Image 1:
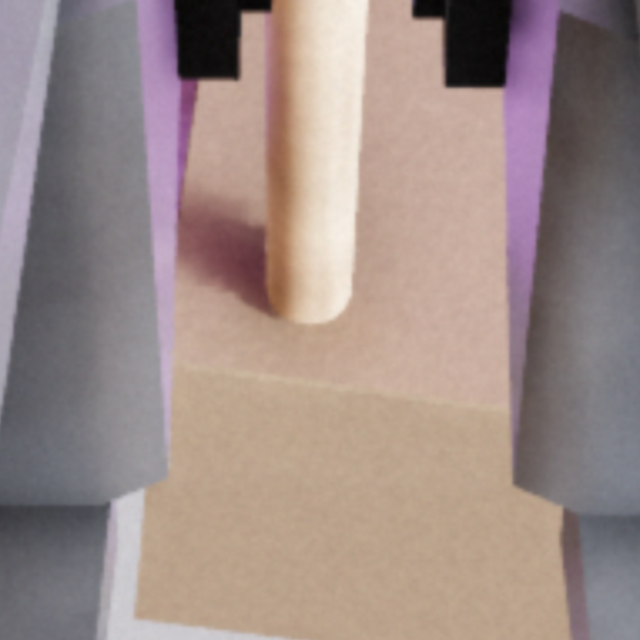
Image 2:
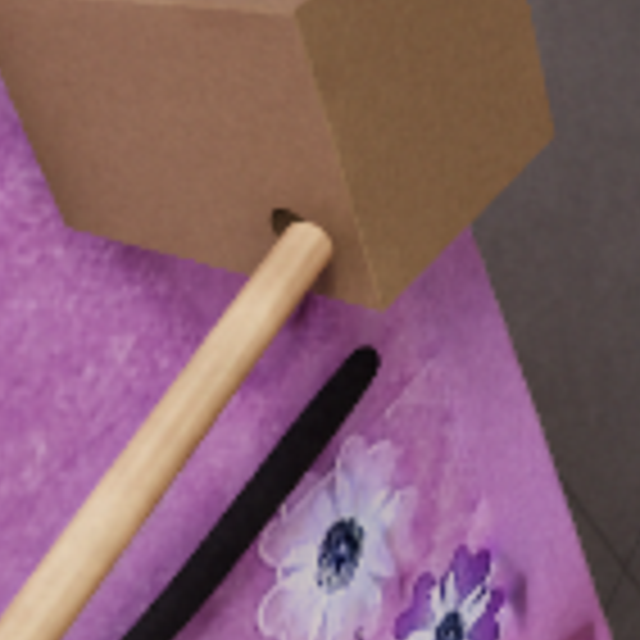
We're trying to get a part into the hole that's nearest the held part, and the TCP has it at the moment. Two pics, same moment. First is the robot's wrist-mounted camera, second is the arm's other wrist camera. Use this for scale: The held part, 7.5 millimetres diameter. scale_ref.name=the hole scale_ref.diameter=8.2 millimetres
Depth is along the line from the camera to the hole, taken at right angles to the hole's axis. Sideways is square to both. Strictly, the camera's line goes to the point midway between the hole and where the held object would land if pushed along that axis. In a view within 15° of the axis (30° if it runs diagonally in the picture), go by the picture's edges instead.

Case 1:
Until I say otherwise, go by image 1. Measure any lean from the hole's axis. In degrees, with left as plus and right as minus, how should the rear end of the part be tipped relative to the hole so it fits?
-3°

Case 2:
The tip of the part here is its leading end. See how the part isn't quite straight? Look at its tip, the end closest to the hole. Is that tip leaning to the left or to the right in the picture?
Right

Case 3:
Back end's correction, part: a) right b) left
a

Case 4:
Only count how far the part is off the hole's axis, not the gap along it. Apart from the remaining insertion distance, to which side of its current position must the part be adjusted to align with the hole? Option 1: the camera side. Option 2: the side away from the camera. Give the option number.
2

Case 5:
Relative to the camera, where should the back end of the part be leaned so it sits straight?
Away from the camera

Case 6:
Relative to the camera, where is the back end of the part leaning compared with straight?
Toward the camera
